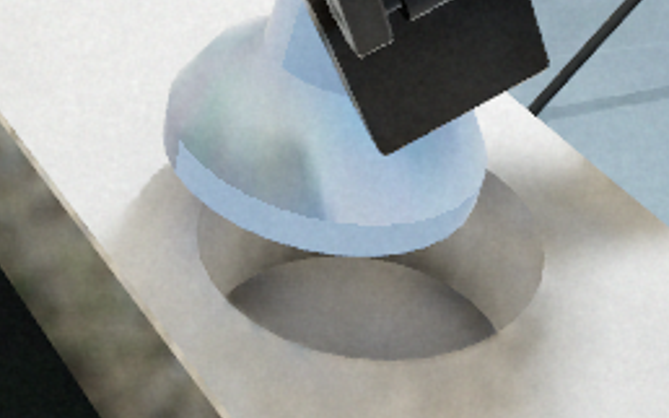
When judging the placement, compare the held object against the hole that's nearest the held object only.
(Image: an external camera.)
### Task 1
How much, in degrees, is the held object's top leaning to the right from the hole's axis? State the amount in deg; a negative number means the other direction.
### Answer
+8
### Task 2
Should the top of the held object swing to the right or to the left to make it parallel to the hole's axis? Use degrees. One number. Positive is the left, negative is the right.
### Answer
+8
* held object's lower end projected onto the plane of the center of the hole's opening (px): (318, 184)
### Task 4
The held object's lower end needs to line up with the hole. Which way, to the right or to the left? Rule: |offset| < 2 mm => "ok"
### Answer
right
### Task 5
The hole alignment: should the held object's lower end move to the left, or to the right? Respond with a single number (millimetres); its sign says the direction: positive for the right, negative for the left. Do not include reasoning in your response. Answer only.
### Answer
+6
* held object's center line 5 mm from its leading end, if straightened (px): (324, 115)
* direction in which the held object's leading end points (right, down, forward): [-0.17, 0.75, 0.64]
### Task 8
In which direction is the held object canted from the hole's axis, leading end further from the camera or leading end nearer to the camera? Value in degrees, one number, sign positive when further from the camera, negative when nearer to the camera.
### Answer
-4
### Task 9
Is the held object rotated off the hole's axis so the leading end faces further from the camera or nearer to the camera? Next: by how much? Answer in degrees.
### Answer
4° nearer
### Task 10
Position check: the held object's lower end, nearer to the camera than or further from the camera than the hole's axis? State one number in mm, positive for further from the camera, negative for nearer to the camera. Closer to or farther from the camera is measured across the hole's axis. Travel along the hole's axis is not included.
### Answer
+8
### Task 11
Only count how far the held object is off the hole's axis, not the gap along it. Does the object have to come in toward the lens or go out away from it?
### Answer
in
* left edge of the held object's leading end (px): (164, 118)
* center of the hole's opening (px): (369, 235)
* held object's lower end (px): (321, 153)
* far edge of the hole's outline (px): (378, 131)
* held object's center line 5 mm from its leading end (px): (330, 115)
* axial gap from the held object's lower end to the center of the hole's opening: 4 mm
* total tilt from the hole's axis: 9°
